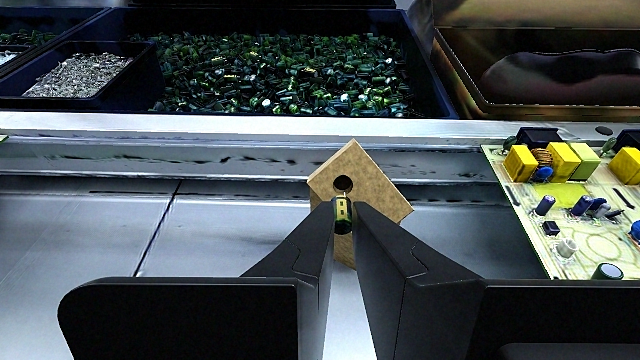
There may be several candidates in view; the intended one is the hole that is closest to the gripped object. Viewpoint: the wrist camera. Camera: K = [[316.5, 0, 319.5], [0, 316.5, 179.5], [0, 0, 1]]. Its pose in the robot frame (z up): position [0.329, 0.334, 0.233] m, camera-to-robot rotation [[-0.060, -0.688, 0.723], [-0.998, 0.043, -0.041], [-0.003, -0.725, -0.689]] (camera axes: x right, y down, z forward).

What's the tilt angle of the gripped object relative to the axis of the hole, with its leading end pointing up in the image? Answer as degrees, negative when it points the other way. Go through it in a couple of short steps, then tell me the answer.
Leading end at (340, 195)
10 mm back along its center line: (341, 213)
If it were straight, that would be at (340, 202)
The difference has a component of 11.4 px down in the image
At about 2.6 px/mm, that's 11.4 / 2.6 = 4.4 mm
Its tail end leans asin(4.4 / 10) = 26° that way, so its leading end points up in the image
So: 26

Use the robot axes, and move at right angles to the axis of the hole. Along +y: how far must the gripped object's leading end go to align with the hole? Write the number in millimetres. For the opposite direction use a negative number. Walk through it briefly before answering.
Move right ≈ 2.0 mm, along [-0.10, -1.00, 0.02]
Move down in the image ≈ 2.5 mm, along [-0.53, 0.03, -0.85]
y: 2.0 × -1.0 + 2.5 × 0.03 = -1.9 mm
So: -1.9

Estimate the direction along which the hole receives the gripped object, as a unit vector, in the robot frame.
[0.84, -0.09, -0.53]

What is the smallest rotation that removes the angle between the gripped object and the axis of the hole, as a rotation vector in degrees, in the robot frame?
[2, 26, -2]

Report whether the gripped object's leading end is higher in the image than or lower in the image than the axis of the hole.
Higher

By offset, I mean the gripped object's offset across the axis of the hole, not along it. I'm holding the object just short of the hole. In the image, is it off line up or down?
up

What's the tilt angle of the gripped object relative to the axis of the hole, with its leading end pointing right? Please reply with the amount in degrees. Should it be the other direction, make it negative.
-2

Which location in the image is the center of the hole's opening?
(342, 185)

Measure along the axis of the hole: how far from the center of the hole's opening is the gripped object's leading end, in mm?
Can't tell exactly from nearly end-on: about 18 to 35 mm. A look from the side would help.

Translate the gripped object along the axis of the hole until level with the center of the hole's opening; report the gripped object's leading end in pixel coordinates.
(339, 180)
